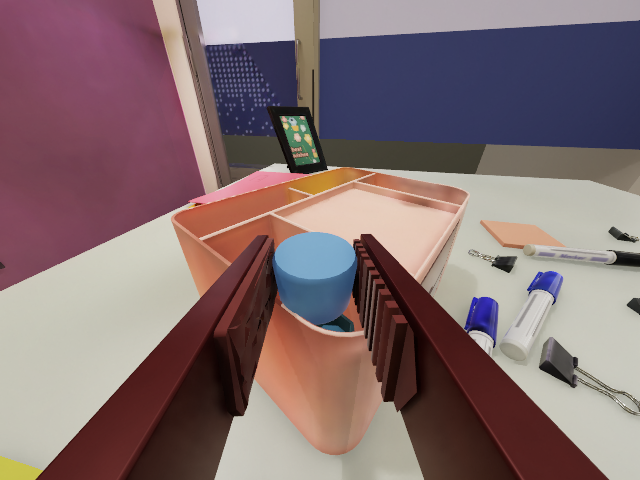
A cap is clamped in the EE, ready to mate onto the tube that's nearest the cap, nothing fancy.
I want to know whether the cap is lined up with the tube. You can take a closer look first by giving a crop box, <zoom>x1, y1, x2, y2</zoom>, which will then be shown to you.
<zoom>230, 230, 380, 380</zoom>
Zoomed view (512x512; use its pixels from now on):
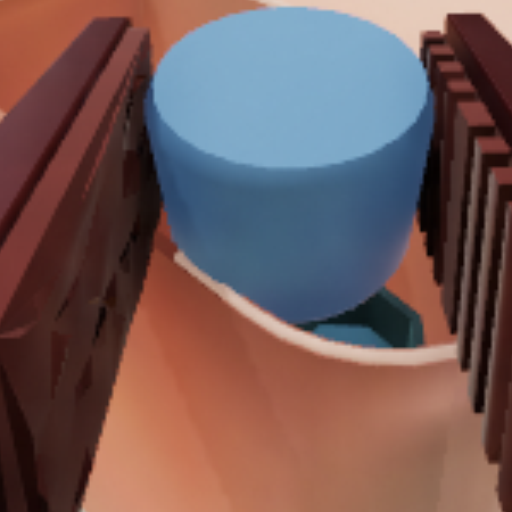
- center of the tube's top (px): (348, 340)
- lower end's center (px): (291, 229)
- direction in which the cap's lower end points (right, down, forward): [-0.01, 0.85, 0.53]
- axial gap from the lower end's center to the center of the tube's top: 19.7 mm
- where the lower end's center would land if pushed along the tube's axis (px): (291, 342)
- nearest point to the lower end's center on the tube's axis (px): (355, 226)
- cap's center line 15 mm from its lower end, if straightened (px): (292, 121)
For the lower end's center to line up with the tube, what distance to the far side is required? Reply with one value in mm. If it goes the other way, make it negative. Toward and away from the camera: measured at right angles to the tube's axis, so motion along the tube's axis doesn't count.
+0.7
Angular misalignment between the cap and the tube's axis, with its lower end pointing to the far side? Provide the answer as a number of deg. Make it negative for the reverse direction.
+1
